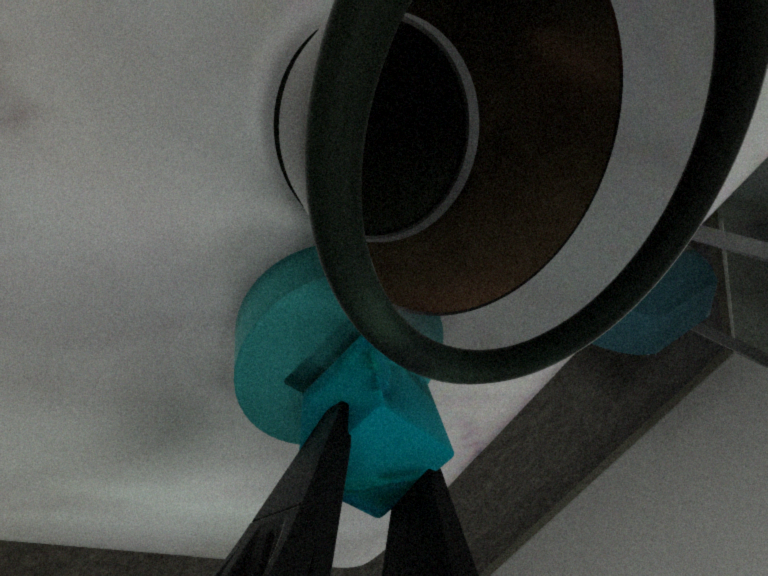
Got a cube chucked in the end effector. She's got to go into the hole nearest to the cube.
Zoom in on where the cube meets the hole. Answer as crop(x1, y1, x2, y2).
crop(240, 280, 480, 520)
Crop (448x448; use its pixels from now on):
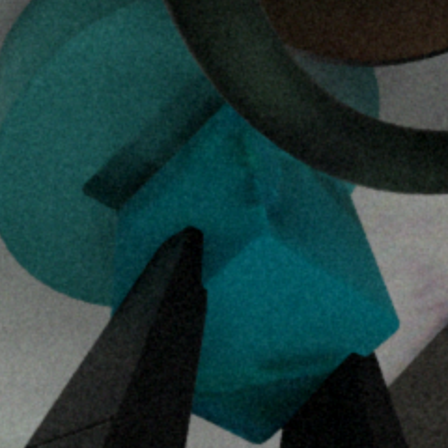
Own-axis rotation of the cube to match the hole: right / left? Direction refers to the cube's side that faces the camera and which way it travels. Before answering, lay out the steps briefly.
Across its leading end, its midline runs from [173, 249] to [295, 139]
Matched to the hole, that would run from [170, 247] to [298, 142]
So it's rolled about 3° left
Answer: Right
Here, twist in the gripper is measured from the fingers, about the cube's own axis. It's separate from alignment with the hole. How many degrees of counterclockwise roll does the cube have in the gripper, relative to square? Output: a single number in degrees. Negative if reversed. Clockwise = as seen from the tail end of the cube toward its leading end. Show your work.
Across its leading end, its midline runs from [173, 249] to [295, 139]
Square in the fingers, that would run from [183, 254] to [286, 133]
So it's rolled about 9° clockwise
Answer: -9
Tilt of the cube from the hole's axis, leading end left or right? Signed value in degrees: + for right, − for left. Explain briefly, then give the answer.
Leading end at [233, 195]
30 mm back along its center line: [257, 300]
If it were straight, that would be at [282, 303]
The difference has a component of 22.1 px left
At about 5.44 px/mm, that's 22.1 / 5.44 = 4.1 mm
Its tail end leans asin(4.1 / 30) = 8° that way, so its leading end points right
Answer: 8
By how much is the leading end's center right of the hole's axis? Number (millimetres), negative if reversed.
2.8
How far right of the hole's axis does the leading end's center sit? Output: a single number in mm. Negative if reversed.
2.8
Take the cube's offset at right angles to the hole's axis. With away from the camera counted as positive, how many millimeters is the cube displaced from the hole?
3.5 mm
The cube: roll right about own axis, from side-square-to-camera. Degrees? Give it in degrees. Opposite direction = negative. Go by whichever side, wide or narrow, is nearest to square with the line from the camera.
-34
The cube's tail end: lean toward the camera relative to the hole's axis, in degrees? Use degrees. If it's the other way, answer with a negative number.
7
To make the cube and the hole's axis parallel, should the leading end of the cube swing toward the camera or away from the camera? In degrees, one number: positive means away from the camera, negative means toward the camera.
-7
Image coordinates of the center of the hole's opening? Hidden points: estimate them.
[206, 165]
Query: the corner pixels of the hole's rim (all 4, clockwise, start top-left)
[73, 187], [216, 55], [321, 146], [198, 258]
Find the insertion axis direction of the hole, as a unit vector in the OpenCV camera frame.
[-0.36, -0.44, 0.82]
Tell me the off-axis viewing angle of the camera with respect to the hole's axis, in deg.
43 degrees
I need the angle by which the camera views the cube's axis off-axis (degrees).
40 degrees
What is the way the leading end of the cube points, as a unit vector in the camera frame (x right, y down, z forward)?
[-0.20, -0.39, 0.90]
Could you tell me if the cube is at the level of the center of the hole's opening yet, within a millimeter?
No
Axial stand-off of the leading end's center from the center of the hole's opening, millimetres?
9.0 mm
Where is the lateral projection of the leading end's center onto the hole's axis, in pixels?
[217, 191]
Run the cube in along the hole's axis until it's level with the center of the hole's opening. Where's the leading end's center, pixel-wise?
[221, 170]
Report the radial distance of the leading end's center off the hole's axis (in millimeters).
4.5 mm
